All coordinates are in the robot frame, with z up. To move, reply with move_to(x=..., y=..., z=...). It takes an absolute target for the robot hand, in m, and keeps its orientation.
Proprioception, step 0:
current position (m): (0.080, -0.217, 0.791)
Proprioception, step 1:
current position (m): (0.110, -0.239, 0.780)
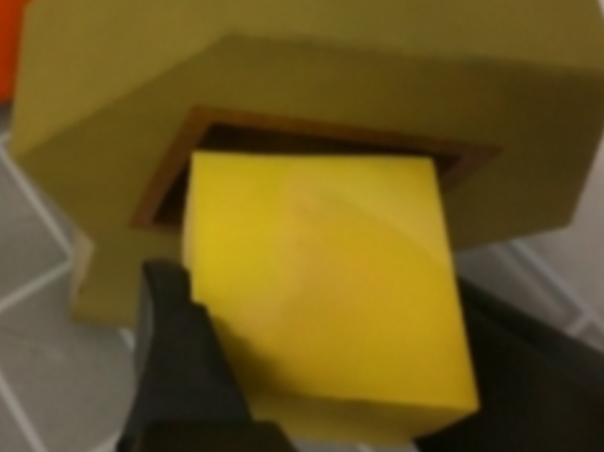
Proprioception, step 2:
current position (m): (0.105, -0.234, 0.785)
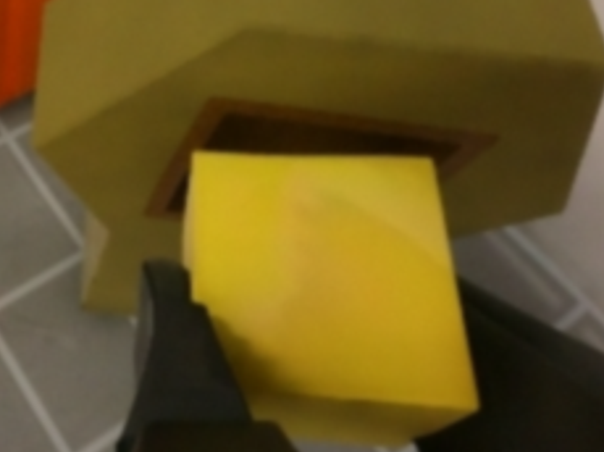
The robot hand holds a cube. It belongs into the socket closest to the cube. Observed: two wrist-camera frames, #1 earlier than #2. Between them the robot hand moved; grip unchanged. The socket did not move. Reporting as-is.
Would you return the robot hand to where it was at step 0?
move_to(x=0.080, y=-0.217, z=0.791)
